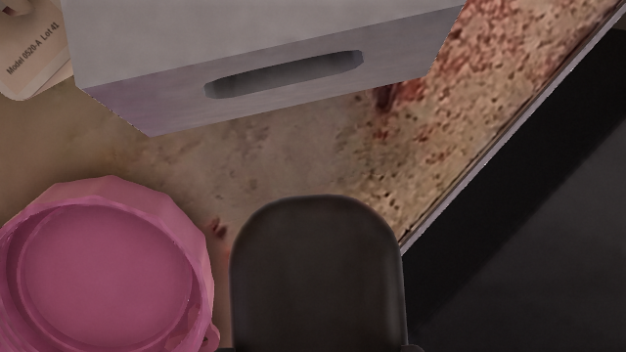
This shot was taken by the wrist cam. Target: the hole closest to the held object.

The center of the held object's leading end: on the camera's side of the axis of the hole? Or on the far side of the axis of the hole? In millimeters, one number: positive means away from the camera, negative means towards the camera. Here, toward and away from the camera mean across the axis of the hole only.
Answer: -10
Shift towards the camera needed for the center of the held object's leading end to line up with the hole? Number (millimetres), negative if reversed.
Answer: -10
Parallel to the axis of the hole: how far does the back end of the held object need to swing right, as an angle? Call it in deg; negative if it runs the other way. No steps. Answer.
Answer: 9
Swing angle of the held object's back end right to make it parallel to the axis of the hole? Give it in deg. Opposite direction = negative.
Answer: 9
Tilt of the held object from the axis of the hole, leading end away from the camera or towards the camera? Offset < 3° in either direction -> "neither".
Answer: neither
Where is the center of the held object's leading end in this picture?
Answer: [310, 195]
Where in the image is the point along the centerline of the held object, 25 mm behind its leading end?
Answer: [319, 346]
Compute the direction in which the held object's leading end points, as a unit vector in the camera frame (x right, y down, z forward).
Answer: [-0.06, -0.99, 0.12]
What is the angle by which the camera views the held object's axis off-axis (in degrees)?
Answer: 85°
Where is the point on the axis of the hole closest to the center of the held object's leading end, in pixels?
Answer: [312, 201]
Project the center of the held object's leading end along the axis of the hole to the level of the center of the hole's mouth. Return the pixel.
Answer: [280, 59]
